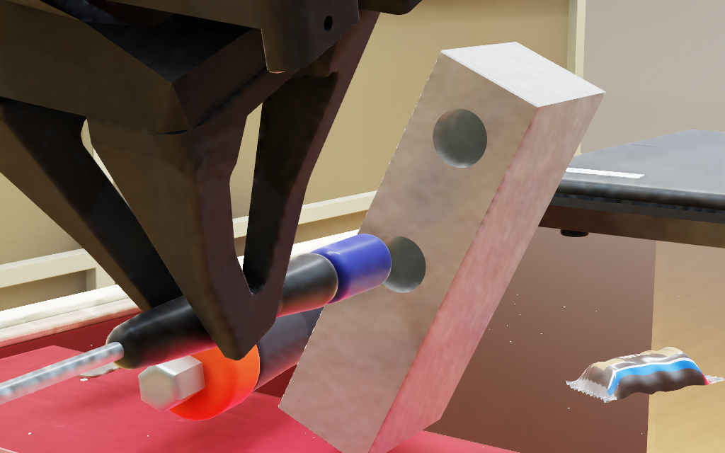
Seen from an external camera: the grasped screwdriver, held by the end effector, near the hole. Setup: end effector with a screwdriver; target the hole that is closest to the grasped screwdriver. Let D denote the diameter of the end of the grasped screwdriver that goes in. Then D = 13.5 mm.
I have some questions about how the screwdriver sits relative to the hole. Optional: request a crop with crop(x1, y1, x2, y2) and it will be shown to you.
crop(300, 130, 510, 340)
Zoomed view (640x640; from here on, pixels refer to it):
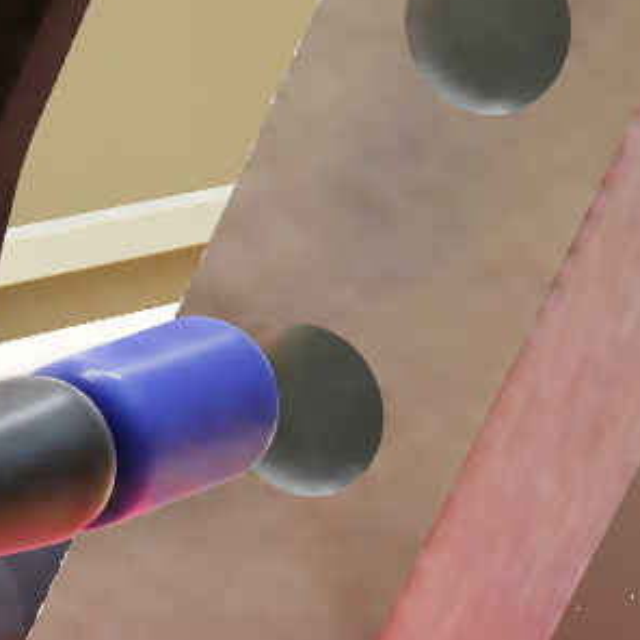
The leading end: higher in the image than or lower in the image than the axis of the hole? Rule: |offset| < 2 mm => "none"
higher
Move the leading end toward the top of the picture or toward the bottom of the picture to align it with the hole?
down
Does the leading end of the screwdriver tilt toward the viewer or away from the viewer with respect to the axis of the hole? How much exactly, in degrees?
1° toward
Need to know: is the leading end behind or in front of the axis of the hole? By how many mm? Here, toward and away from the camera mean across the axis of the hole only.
0.5 mm behind
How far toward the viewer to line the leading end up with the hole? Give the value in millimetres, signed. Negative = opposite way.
0.5
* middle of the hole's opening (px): (304, 410)
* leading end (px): (212, 395)
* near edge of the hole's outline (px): (377, 382)
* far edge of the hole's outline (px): (232, 437)
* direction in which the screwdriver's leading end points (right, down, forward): [0.48, -0.15, 0.86]
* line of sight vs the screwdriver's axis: 30°
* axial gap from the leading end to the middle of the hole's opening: 12.6 mm
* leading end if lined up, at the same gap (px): (234, 437)
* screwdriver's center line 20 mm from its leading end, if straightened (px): (91, 440)
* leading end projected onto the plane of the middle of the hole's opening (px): (283, 370)
